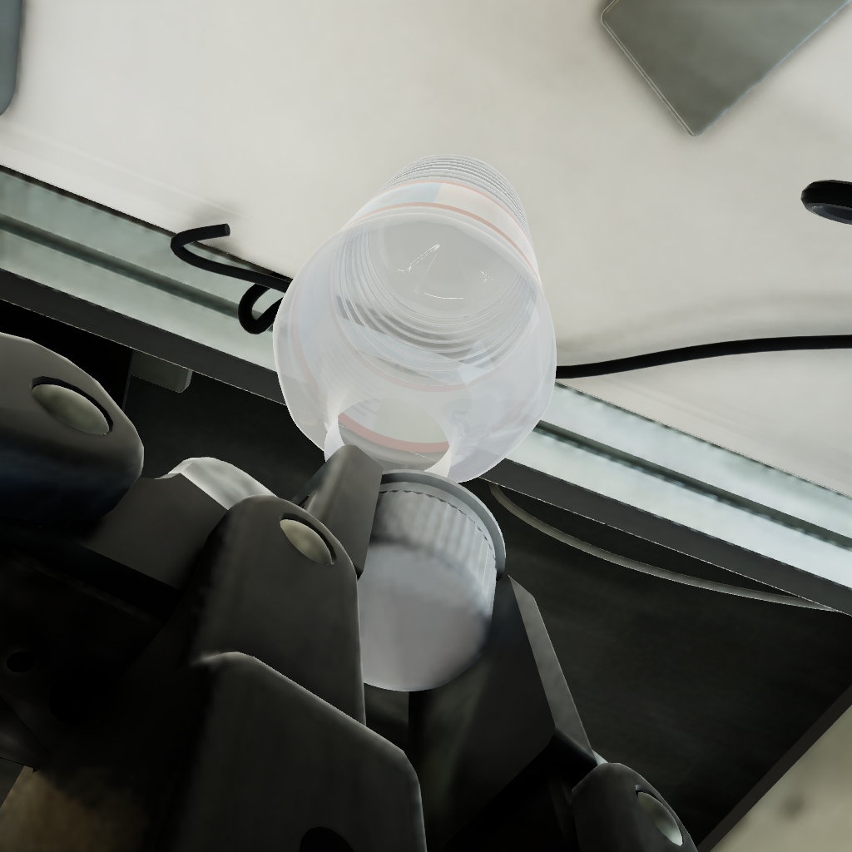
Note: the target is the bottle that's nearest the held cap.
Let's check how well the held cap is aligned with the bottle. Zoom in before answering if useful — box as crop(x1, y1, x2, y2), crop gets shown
crop(220, 270, 610, 660)
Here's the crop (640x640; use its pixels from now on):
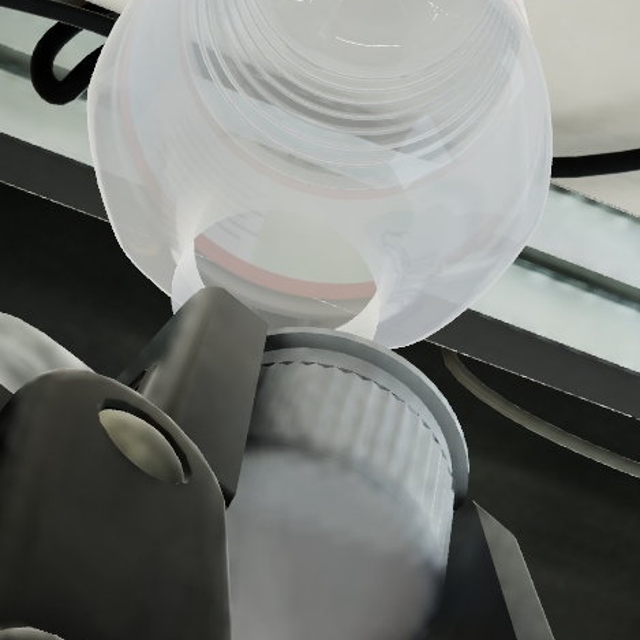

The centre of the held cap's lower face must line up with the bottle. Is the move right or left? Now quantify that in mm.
7.5 mm left

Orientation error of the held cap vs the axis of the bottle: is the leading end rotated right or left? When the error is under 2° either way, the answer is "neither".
Right

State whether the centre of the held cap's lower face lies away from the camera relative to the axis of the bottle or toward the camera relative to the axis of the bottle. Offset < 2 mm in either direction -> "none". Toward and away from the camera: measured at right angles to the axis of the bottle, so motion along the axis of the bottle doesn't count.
Away

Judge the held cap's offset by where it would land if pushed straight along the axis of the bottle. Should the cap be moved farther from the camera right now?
No

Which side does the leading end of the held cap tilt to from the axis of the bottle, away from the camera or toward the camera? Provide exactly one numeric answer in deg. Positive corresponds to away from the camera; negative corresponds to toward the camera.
+1
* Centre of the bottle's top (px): (289, 254)
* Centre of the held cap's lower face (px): (318, 456)
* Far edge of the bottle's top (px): (271, 339)
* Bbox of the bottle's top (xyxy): [188, 159, 389, 340]
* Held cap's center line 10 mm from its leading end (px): (297, 525)
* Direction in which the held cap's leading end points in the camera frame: [0.17, -0.42, 0.89]

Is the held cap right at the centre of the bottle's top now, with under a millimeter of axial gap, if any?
No
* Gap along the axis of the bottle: 32.1 mm
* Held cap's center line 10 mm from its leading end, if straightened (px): (306, 529)
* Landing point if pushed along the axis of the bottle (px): (346, 288)
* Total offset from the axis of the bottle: 8.0 mm
